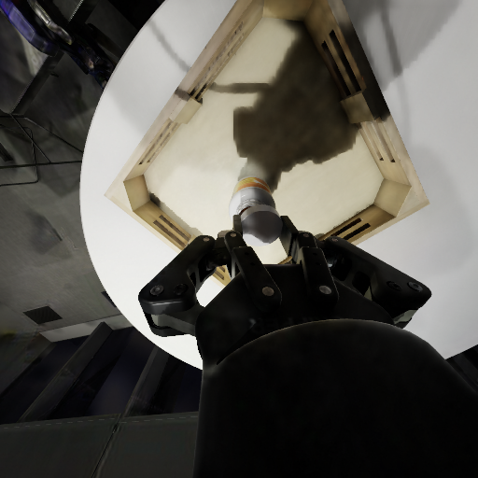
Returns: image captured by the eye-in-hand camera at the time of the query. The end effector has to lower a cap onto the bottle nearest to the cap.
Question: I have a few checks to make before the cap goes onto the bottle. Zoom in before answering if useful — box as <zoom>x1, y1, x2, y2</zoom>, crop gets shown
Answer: <zoom>210, 160, 310, 260</zoom>
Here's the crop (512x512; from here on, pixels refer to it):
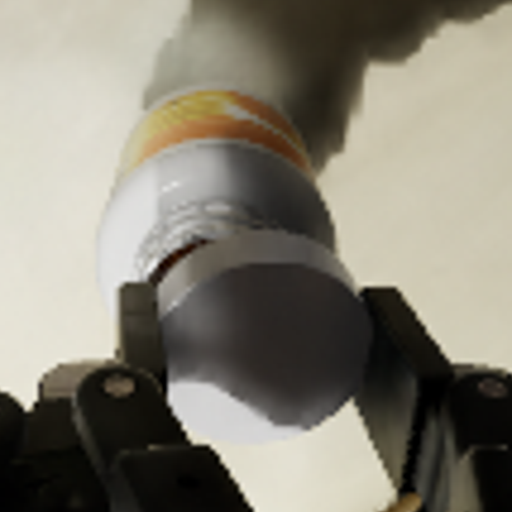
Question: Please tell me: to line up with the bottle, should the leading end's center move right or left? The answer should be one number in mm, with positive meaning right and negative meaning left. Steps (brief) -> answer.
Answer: Leading end at [253, 326], bottle at [216, 312]
Gap along the axis ≈ 16.6 mm
Pushed straight on, it lands at [249, 292]
Its miss has a component of 34.3 px right
Scale that way ≈ 4.88 px/mm
Offset = 34.3 / 4.88 = 7.0 mm
Answer: -7.0
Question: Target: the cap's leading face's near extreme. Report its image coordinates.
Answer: [249, 229]
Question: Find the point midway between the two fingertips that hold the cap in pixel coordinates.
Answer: [252, 328]
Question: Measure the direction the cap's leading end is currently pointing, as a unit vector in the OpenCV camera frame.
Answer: [-0.04, -0.62, 0.78]
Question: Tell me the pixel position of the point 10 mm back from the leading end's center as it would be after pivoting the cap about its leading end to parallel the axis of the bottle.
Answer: [256, 350]
